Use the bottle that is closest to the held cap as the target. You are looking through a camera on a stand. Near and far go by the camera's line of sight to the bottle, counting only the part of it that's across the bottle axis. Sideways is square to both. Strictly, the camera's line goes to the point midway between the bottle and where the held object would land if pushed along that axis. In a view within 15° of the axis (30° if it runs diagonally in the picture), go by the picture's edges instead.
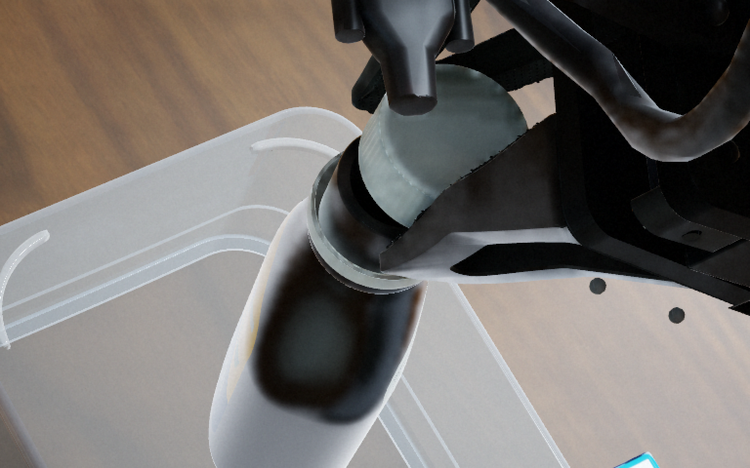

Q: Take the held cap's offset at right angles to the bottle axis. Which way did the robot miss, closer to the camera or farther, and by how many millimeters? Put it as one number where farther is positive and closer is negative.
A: +2.6 mm

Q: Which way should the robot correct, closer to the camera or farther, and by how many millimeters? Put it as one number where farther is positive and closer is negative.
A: -2.6 mm

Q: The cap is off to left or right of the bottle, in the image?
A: Right

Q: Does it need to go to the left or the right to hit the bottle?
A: left

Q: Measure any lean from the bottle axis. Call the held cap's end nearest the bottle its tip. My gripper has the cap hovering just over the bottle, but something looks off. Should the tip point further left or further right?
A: Further right.
